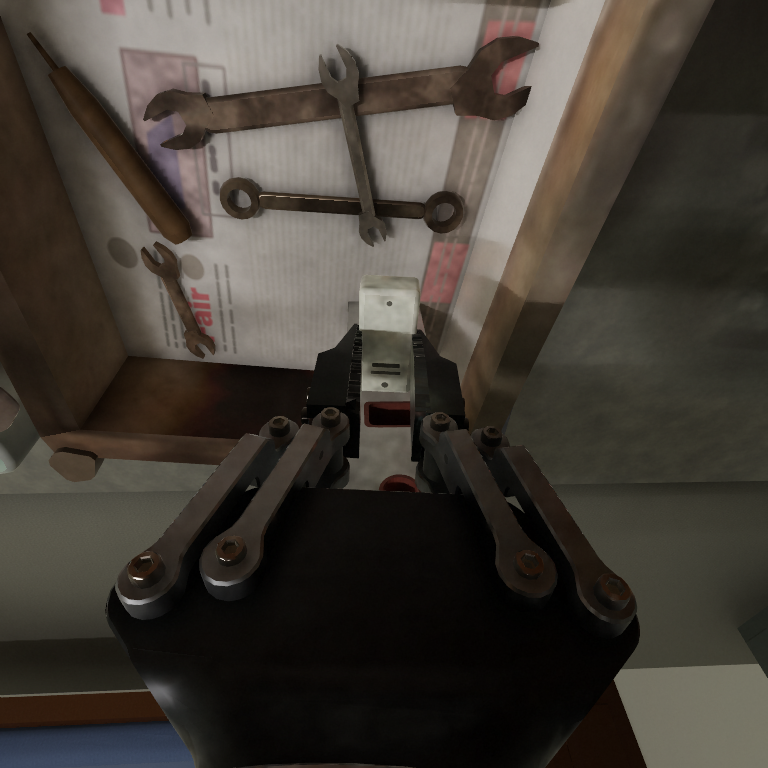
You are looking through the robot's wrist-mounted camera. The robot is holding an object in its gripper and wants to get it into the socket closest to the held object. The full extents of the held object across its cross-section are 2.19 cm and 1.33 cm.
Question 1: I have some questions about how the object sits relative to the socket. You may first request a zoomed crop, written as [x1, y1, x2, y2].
[270, 220, 540, 490]
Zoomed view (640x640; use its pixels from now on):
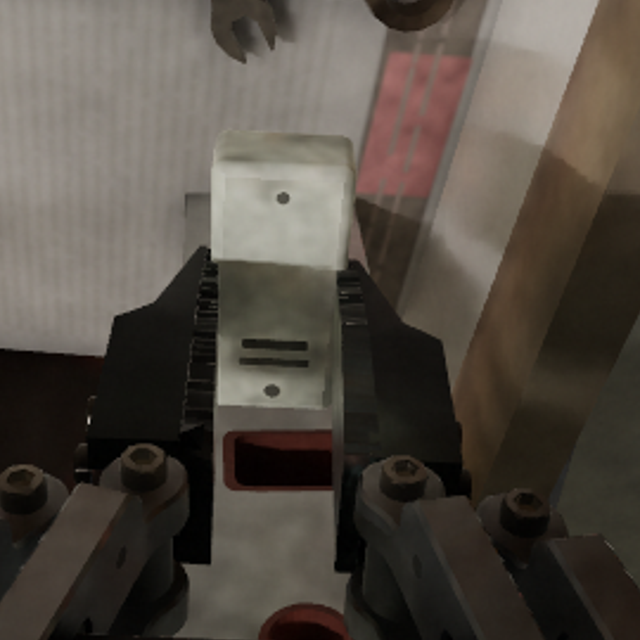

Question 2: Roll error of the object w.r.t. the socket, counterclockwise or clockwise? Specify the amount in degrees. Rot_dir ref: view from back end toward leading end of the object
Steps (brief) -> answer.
Across its leading end, its midline runs from (212, 385) to (330, 390)
Matched to the socket, that would run from (212, 387) to (330, 388)
So it's rolled about 4° clockwise
=> Clockwise, 4°

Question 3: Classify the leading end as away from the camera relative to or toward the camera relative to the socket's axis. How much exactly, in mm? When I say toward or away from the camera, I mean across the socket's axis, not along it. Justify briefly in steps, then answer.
Leading end at (271, 388), socket at (292, 459)
Gap along the axis ≈ 23.6 mm
Pushed straight in, it lands at (267, 479)
Its miss has a component of 21.4 px toward the camera
Scale that way ≈ 3.56 px/mm
Offset = 21.4 / 3.56 = 6.0 mm
=> Toward, 6.0 mm

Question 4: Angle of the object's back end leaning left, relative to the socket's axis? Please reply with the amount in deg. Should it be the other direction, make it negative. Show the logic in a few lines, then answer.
Leading end at (271, 388)
30 mm back along its center line: (279, 247)
If it were straight, that would be at (278, 248)
The difference has a component of 1.1 px right
At about 6.13 px/mm, that's 1.1 / 6.13 = 0.2 mm
Its back end leans asin(0.2 / 30) = 0° that way
=> 0
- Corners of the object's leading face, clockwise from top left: (214, 363), (330, 368), (331, 414), (209, 408)
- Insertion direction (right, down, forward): [-0.04, 0.76, 0.65]
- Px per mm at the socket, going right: 5.0
